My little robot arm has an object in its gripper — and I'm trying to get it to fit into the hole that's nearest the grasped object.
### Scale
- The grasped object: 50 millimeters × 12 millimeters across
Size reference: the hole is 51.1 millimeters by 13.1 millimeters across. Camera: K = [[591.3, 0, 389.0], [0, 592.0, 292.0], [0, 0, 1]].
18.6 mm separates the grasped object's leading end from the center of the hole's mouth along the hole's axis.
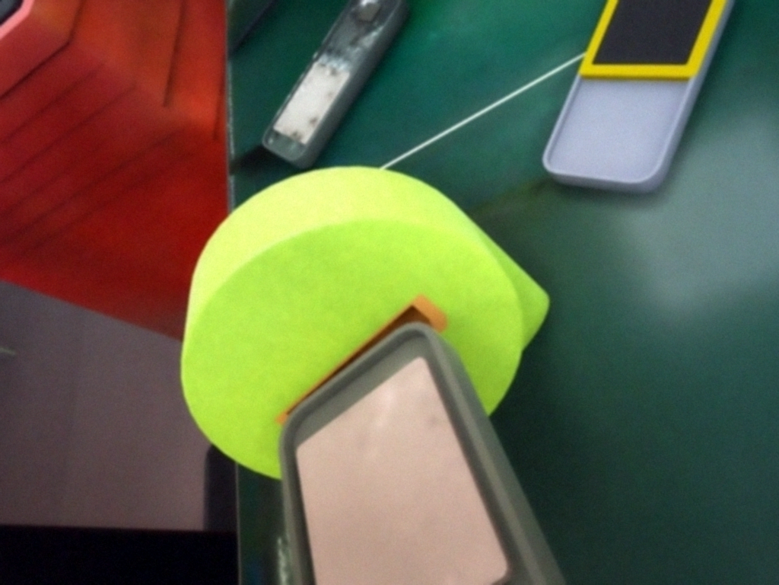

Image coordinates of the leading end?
[360, 377]
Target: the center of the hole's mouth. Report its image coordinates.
[361, 371]
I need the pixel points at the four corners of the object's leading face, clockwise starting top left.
[286, 413], [410, 318], [436, 339], [316, 429]
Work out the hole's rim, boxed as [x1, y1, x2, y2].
[285, 306, 434, 427]
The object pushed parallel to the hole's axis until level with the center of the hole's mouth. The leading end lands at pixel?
[349, 332]
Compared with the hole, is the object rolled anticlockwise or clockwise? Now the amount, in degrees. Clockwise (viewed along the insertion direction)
2 degrees clockwise
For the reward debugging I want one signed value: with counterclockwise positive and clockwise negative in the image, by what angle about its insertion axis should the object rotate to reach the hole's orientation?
2°
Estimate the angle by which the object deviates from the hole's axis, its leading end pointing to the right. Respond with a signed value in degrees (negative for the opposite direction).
-2
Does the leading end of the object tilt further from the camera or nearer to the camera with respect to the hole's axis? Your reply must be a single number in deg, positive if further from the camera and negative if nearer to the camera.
-7
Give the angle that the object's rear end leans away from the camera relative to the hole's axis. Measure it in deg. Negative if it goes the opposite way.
+7
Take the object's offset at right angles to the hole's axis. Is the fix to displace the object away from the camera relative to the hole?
Yes
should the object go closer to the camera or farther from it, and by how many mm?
farther from the camera, 15.2 mm
